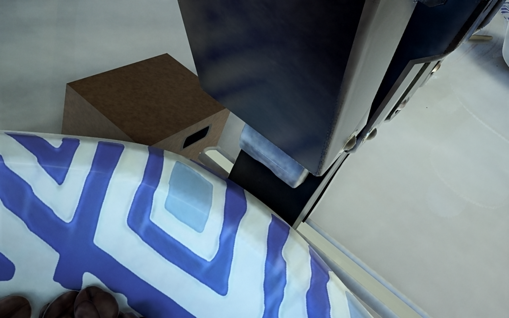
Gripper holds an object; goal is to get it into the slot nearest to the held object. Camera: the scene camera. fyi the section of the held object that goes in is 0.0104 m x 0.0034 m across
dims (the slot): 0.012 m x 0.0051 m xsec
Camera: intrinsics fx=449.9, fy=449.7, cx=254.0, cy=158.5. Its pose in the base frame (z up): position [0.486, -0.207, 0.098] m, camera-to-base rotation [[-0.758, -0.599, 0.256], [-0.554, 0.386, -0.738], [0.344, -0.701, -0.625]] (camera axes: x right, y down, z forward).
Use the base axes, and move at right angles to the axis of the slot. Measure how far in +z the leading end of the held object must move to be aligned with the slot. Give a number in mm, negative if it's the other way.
-4.0
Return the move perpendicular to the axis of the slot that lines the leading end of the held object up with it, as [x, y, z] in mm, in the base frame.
[0.0, -6.3, -4.0]
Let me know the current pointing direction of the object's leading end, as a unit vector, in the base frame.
[1.00, -0.02, 0.00]
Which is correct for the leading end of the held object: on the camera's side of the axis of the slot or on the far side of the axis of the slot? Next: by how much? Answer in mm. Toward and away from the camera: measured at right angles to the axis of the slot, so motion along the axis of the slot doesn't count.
Camera's side, 7.3 mm
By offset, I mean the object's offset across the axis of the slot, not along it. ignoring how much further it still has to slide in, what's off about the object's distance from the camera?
it's too close
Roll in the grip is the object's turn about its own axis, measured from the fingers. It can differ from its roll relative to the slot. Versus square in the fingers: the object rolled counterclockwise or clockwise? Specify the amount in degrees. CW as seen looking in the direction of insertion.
Clockwise, 10.2°
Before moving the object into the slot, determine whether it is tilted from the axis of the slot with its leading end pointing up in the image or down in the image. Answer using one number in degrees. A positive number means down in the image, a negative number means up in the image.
-0.5
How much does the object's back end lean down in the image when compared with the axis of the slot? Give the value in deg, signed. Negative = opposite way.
0.5
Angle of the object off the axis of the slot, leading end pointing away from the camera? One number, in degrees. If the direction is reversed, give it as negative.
0.8
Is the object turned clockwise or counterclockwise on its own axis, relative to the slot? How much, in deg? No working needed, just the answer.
Clockwise, 11.4°
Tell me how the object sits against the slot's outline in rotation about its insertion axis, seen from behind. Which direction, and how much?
Clockwise, 11.4 degrees
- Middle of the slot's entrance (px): (196, 137)
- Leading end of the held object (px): (204, 149)
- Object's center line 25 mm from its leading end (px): (267, 201)
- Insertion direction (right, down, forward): [-0.76, -0.60, 0.26]
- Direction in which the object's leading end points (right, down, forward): [-0.75, -0.60, 0.27]
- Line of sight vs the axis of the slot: 67.7°
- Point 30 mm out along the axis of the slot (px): (267, 194)
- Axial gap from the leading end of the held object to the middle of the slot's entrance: 7.7 mm
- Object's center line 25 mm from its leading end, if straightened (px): (268, 201)
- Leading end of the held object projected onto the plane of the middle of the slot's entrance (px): (186, 134)
